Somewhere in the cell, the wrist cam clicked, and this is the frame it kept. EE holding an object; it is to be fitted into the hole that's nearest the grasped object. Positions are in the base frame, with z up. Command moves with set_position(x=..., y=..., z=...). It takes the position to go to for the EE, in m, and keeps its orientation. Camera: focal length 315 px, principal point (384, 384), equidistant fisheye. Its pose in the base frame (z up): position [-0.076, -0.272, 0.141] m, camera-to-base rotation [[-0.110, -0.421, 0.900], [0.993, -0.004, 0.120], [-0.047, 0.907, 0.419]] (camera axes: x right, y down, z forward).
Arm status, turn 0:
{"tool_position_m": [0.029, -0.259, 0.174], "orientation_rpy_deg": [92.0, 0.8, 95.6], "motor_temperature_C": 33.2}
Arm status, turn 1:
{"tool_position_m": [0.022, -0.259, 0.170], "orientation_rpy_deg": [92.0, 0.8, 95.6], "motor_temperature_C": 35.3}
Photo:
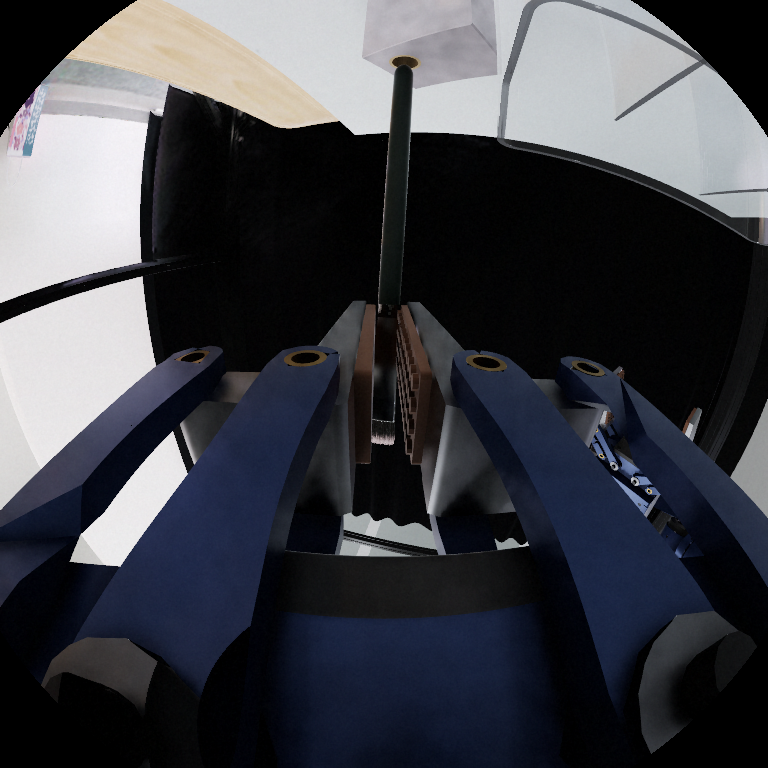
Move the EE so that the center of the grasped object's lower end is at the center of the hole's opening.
set_position(x=0.024, y=-0.258, z=0.167)
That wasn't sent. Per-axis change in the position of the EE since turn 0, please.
[-0.007, 0.000, -0.004]
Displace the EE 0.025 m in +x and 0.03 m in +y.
set_position(x=0.047, y=-0.229, z=0.170)
